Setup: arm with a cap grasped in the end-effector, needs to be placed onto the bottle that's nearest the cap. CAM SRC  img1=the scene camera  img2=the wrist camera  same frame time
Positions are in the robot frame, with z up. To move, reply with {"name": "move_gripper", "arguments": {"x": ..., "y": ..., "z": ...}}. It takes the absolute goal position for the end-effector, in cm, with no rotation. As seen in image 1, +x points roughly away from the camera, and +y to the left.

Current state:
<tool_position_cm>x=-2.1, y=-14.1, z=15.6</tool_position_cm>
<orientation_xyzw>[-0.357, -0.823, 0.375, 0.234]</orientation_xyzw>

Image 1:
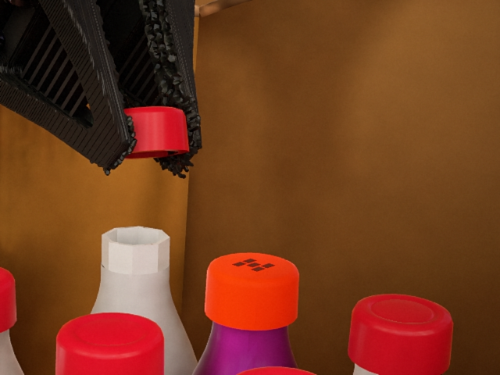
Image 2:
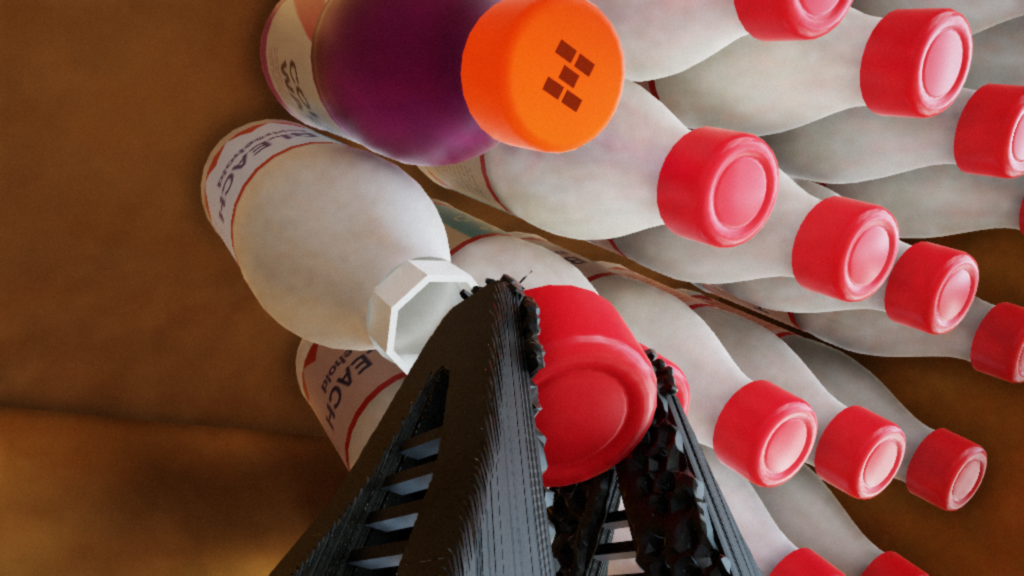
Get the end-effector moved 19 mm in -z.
{"name": "move_gripper", "arguments": {"x": -2.1, "y": -14.1, "z": 13.7}}

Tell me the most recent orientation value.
[-0.357, -0.823, 0.375, 0.234]

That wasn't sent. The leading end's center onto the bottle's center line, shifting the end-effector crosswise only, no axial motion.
{"name": "move_gripper", "arguments": {"x": -1.6, "y": -13.8, "z": 15.6}}
